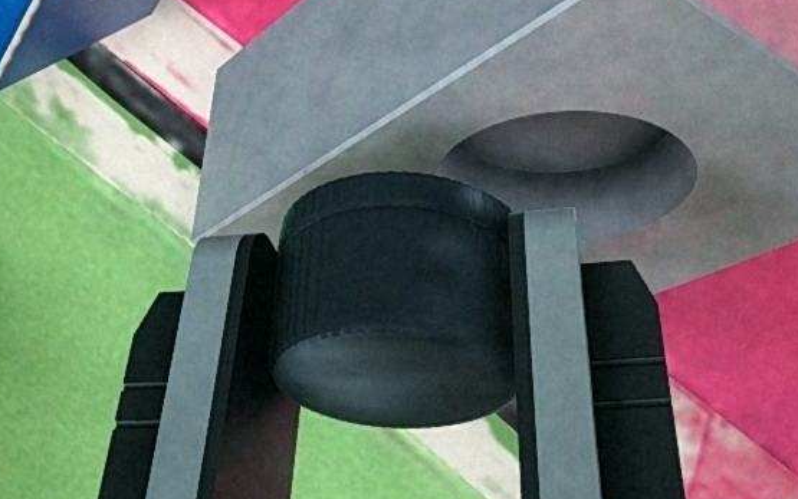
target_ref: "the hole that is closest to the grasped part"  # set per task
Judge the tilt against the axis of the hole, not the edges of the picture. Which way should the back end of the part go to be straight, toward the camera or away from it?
Away from the camera, by 3°.

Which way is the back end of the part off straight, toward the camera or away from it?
Toward the camera, by 3°.

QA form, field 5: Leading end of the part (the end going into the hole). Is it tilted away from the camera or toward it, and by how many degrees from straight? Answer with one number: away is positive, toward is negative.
3°

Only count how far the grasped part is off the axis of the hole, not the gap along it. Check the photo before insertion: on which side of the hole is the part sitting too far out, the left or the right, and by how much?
The left, 19.3 mm

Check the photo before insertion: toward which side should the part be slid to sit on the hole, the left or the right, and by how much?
The right, 19.3 mm

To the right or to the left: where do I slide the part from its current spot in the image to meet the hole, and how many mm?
To the right, 19.3 mm

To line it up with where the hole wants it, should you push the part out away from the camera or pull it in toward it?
Push out
